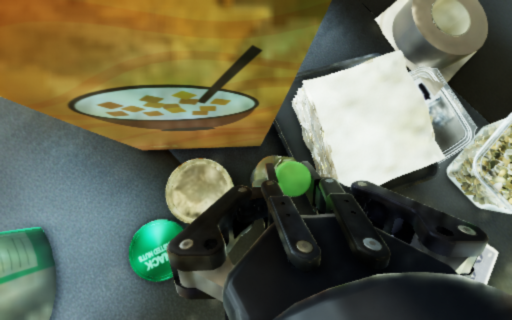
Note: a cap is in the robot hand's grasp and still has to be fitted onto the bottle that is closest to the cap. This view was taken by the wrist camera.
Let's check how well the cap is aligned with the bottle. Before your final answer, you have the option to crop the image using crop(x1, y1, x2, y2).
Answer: crop(250, 120, 350, 220)
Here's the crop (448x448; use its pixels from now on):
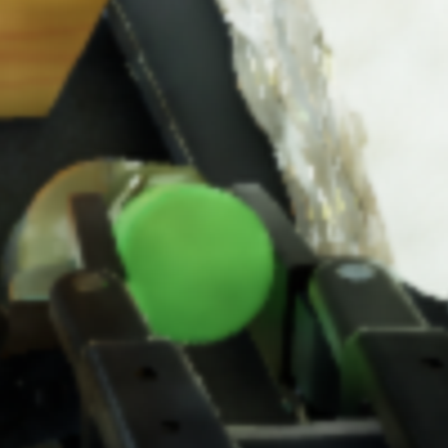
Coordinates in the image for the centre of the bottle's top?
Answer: (175, 220)
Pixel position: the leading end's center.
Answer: (178, 254)
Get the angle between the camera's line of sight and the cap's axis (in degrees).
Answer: 13 degrees
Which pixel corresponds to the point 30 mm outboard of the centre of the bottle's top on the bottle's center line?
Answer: (225, 198)
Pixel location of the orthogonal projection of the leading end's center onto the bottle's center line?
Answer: (180, 218)
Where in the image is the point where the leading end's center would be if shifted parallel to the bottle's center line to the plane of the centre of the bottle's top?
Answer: (173, 256)
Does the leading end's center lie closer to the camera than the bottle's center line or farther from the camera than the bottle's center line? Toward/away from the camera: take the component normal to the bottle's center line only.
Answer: Closer
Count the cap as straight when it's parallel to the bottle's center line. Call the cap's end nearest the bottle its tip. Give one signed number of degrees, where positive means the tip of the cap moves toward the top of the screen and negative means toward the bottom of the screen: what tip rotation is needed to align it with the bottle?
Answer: -9
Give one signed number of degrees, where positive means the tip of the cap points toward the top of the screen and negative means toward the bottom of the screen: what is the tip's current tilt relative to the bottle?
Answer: 9
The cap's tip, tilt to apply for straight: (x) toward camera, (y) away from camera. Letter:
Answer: x
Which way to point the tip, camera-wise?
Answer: Toward the camera.
